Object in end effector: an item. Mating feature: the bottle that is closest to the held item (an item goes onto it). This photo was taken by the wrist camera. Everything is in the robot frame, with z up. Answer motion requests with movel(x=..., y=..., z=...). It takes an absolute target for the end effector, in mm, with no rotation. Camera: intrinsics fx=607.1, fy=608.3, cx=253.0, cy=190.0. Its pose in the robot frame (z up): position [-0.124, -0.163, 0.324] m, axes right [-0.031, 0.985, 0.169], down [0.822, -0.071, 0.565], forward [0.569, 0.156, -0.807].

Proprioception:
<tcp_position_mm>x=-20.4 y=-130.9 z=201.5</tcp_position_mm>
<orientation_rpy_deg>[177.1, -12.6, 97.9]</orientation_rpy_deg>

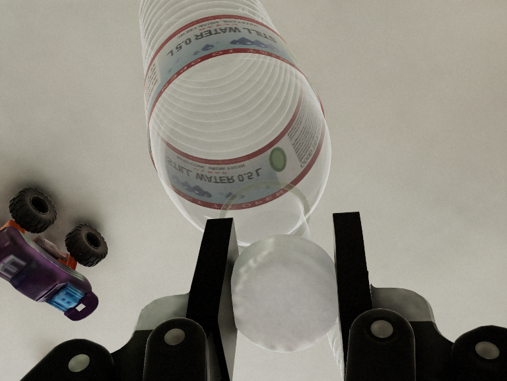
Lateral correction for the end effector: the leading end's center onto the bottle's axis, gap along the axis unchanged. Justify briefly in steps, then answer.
Now at x=-20.4 y=-130.9 z=201.5
Move by x=-0.4 y=-0.2 z=0.0
x: -20.4 - 0.4 = -20.8
y: -130.9 - 0.2 = -131.1
z: 201.5 + 0.0 = 201.5
Answer: movel(x=-20.8, y=-131.1, z=201.5)
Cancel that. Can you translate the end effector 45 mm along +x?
movel(x=24.6, y=-130.9, z=201.5)
